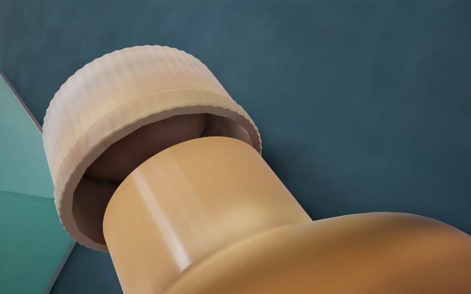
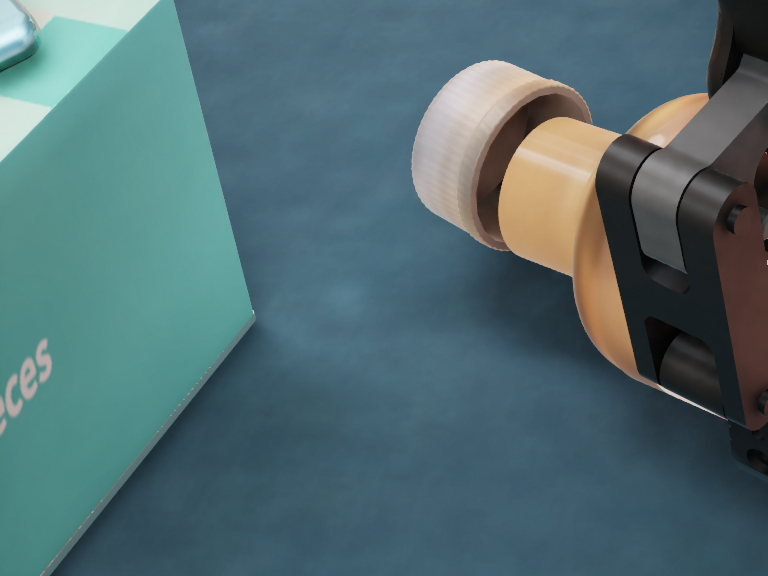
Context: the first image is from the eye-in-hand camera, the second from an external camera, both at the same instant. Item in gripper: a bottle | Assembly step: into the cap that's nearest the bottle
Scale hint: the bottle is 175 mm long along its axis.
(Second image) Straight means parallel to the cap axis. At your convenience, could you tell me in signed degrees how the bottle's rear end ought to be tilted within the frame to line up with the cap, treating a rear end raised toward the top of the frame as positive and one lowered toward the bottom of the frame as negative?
-6°

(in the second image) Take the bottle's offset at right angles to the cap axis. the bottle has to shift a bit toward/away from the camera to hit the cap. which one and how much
toward, 3 mm

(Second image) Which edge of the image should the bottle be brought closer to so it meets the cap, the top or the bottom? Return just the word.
top

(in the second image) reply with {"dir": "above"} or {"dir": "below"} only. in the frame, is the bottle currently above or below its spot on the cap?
{"dir": "below"}

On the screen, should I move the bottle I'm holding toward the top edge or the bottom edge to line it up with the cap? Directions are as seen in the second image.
top
